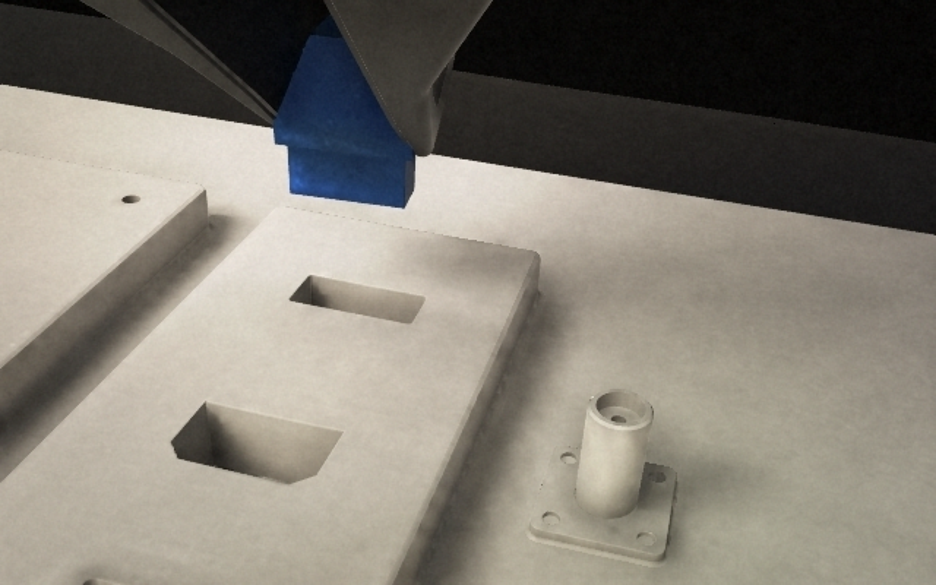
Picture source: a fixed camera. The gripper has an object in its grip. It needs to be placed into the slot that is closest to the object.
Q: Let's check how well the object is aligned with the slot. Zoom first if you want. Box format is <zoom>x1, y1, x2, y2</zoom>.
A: <zoom>180, 0, 550, 370</zoom>
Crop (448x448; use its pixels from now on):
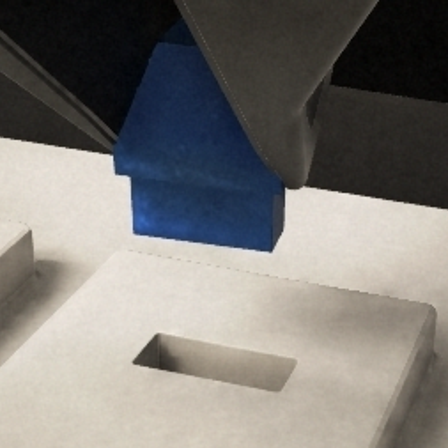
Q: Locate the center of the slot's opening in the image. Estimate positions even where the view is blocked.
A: (216, 360)
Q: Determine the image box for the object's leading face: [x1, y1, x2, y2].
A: [133, 211, 284, 253]
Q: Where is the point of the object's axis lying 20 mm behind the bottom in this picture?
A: (207, 79)
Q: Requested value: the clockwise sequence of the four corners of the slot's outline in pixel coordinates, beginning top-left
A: (156, 331), (299, 358), (280, 392), (130, 363)
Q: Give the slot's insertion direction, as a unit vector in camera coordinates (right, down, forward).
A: [-0.05, 0.85, 0.53]
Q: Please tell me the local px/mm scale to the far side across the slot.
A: 4.1
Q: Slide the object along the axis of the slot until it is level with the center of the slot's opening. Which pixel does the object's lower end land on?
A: (211, 354)
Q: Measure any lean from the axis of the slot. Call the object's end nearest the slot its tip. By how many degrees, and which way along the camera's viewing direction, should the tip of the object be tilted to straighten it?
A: 2° toward the camera
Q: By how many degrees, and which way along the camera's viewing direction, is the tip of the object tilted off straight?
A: 2° away from the camera
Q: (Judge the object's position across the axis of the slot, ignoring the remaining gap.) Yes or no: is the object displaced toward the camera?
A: No
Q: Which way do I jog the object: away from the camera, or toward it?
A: toward
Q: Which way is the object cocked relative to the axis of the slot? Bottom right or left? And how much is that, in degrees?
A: 0 deg
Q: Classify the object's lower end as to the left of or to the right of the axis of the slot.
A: Left
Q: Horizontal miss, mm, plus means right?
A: -0.6 mm
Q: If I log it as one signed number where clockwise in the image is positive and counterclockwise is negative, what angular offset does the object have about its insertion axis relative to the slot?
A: -5°
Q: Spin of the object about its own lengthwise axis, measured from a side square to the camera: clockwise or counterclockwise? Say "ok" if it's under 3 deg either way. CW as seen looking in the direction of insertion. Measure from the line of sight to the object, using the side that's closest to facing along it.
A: Clockwise
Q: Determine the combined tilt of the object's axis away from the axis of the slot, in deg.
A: 2 deg
